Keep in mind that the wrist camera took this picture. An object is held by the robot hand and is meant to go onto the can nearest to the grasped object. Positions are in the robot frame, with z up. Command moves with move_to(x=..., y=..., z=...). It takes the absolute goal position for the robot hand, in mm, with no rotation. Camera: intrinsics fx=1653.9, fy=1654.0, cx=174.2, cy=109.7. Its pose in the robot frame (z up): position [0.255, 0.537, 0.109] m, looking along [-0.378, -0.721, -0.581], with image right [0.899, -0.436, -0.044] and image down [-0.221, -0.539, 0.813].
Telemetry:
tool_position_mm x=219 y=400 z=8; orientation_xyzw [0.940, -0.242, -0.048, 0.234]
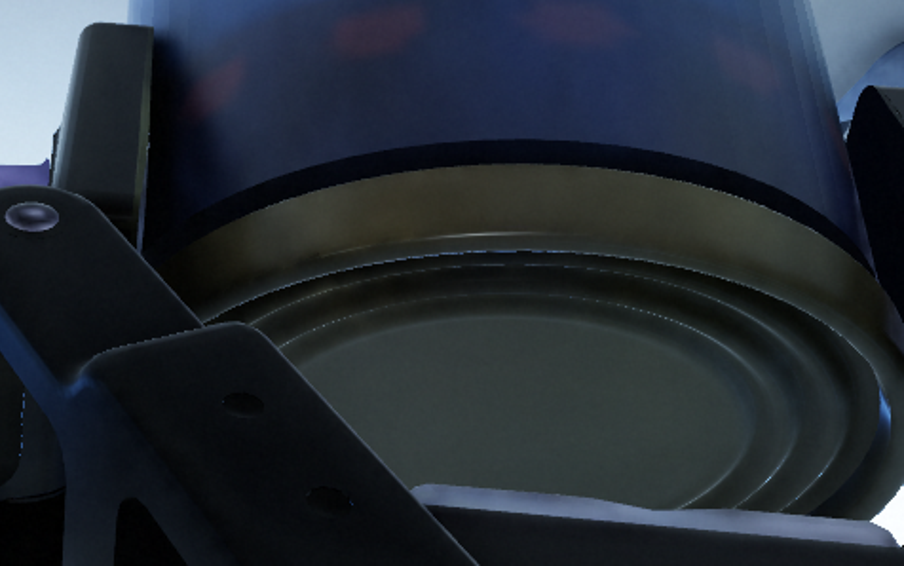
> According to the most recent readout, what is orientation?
[0.940, -0.242, -0.048, 0.234]
